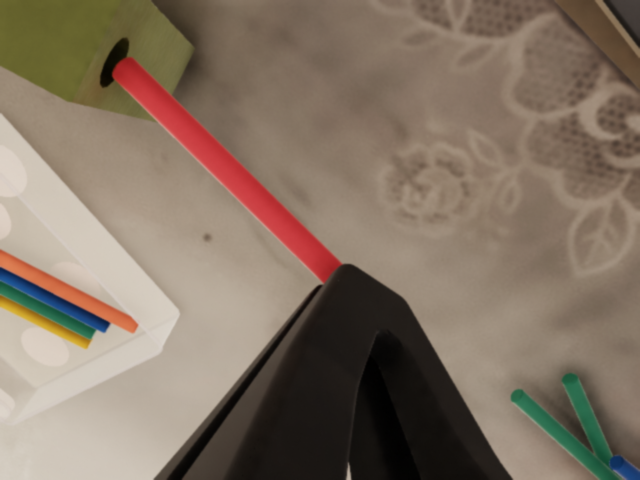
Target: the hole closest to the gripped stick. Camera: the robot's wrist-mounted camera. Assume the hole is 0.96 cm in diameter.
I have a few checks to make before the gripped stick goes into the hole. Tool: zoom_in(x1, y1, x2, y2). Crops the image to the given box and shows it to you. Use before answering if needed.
zoom_in(50, 0, 270, 220)
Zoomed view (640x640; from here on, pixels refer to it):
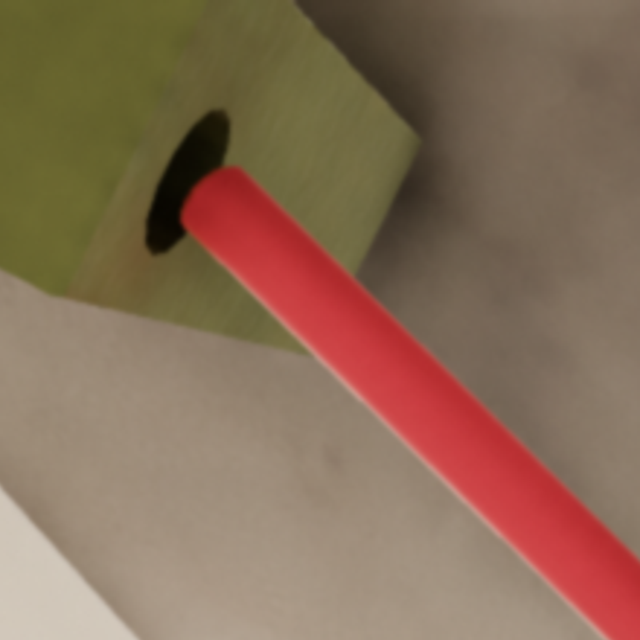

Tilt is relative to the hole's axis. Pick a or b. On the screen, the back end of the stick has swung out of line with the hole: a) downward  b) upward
a

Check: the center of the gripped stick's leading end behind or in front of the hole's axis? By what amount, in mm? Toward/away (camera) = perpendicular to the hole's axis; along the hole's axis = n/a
0 mm

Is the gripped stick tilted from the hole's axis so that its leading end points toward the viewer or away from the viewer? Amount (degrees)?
Away, 4.3 degrees

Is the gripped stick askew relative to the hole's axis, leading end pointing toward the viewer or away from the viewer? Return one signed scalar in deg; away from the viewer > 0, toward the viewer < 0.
4.3

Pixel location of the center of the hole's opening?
(188, 182)

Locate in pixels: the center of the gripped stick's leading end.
(207, 191)

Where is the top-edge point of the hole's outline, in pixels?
(225, 108)

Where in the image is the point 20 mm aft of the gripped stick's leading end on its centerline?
(451, 431)

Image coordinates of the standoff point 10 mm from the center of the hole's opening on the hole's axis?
(341, 265)

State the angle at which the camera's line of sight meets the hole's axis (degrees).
72.9 degrees

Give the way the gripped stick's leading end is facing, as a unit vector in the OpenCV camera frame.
[-0.71, -0.70, -0.05]

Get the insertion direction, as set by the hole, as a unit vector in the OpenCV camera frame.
[-0.88, -0.47, -0.10]

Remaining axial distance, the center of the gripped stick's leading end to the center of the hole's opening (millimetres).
1 mm

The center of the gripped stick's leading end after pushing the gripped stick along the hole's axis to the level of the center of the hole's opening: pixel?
(186, 180)
